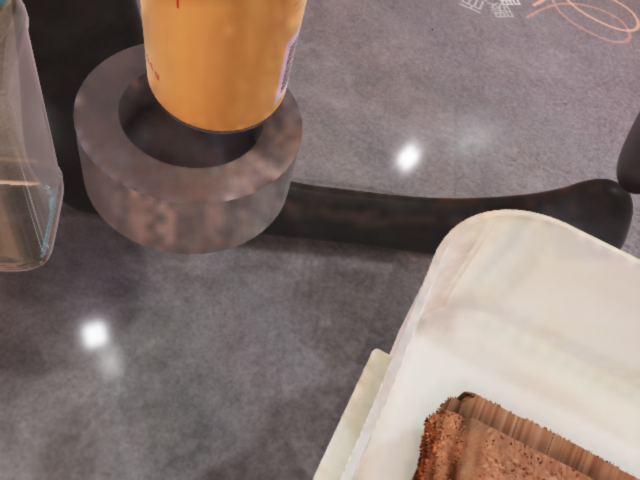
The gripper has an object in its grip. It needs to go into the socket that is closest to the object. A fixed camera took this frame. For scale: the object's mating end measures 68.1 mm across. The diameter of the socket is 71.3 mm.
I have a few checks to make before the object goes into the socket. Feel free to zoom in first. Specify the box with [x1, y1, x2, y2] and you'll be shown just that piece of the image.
[40, 0, 400, 360]
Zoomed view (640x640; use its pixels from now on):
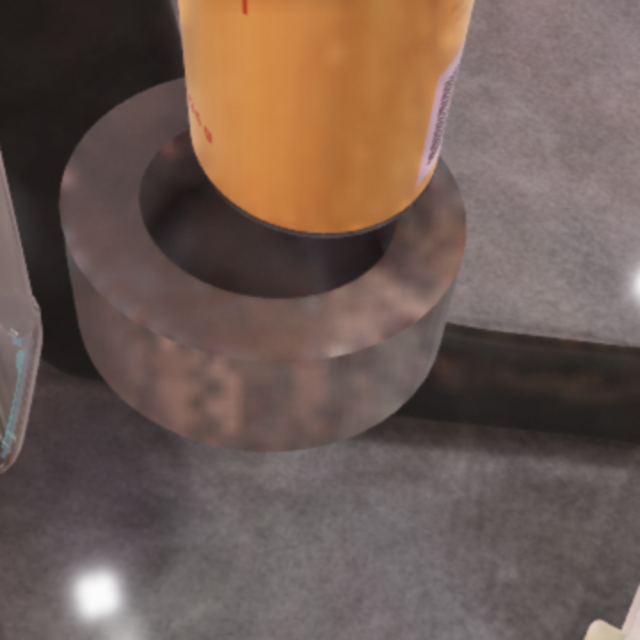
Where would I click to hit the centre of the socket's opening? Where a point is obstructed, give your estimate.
[271, 201]
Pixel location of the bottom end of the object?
[317, 135]
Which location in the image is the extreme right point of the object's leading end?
[438, 148]
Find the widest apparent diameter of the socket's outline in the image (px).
258
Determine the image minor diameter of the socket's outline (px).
182
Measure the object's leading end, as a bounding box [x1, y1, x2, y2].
[191, 40, 438, 239]
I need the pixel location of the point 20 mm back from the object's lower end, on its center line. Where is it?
[320, 86]
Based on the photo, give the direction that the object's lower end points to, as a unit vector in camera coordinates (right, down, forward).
[-0.19, 0.40, 0.90]
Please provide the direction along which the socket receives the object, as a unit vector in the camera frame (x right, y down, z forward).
[-0.20, 0.55, 0.81]
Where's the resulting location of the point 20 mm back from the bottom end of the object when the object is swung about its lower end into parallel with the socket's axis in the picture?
[322, 77]
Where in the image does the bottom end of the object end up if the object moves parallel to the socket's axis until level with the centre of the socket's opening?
[313, 181]
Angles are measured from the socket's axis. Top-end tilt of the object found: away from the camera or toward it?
The top end is tilted 10° toward the camera.
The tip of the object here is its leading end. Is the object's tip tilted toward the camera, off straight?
No.
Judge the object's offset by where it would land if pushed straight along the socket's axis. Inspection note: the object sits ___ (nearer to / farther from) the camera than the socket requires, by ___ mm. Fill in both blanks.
Farther from, 10 mm
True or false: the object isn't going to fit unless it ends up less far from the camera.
True
